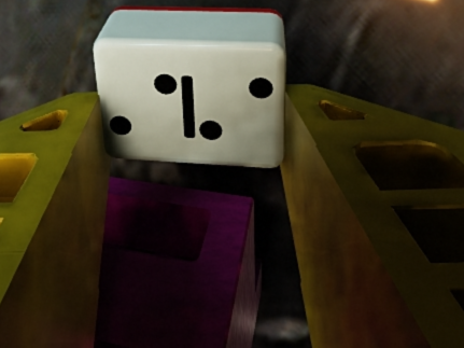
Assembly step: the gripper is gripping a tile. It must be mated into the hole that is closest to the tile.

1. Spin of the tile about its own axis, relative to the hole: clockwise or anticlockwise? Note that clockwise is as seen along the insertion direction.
Anticlockwise

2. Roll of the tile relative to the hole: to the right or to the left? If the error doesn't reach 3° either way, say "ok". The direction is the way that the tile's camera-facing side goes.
Right

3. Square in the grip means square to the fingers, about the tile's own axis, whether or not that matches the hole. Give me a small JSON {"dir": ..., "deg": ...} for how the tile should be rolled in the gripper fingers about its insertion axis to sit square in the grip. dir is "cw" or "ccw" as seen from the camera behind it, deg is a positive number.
{"dir": "ccw", "deg": 8.1}

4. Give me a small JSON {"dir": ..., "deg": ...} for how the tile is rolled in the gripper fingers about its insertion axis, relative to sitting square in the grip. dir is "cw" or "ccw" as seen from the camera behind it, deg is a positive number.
{"dir": "cw", "deg": 8.1}

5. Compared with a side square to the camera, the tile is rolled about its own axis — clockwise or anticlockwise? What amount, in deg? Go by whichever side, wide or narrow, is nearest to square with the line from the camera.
Clockwise, 8.2°

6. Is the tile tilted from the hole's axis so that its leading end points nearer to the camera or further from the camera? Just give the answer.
Further

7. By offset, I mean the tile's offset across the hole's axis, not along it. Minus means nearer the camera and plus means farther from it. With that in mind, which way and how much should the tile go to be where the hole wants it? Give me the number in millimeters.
+14 mm

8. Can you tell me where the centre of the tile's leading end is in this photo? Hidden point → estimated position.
(195, 139)

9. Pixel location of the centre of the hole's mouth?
(134, 222)

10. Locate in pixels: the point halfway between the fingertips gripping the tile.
(192, 113)

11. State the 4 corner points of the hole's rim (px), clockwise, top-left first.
(81, 189), (212, 209), (197, 262), (52, 236)

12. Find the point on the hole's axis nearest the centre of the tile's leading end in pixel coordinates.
(125, 100)

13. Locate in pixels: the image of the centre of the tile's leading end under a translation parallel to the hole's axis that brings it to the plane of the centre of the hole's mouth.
(201, 274)

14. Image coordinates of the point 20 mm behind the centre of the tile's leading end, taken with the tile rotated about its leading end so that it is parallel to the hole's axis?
(191, 28)
